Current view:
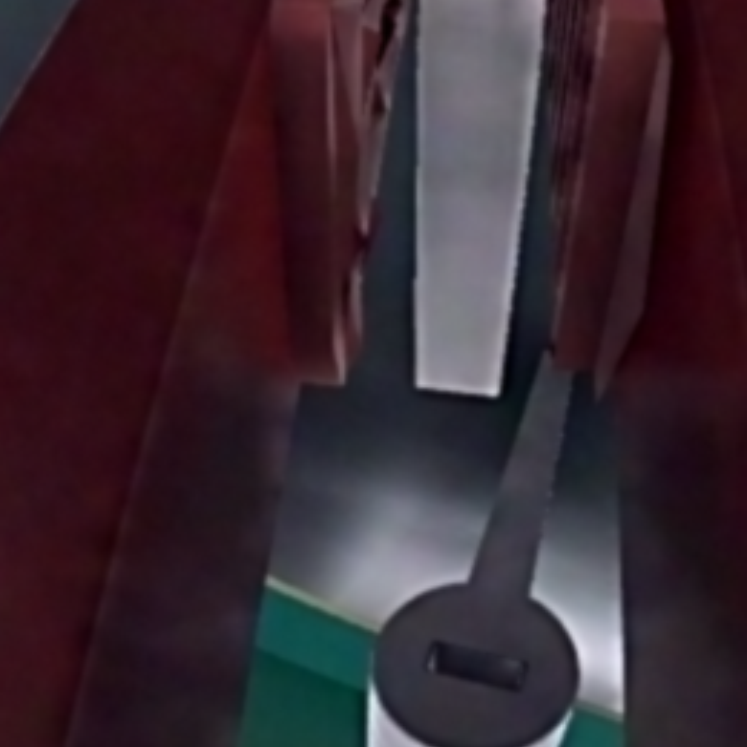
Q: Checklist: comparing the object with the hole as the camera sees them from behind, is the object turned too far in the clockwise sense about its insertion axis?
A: No

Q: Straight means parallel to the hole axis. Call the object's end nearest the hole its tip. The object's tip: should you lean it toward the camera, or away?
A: toward

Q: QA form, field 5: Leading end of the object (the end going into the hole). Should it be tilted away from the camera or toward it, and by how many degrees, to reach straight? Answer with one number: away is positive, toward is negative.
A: -4.3°

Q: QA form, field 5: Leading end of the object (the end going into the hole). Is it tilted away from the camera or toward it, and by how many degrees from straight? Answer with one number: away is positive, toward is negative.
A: 4.3°

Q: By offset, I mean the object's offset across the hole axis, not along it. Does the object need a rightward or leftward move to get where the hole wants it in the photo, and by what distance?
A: Rightward, 6.2 mm

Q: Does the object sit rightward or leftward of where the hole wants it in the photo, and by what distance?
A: Leftward, 6.2 mm

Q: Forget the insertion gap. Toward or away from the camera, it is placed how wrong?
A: Too far away from the camera

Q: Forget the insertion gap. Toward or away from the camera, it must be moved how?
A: Toward the camera
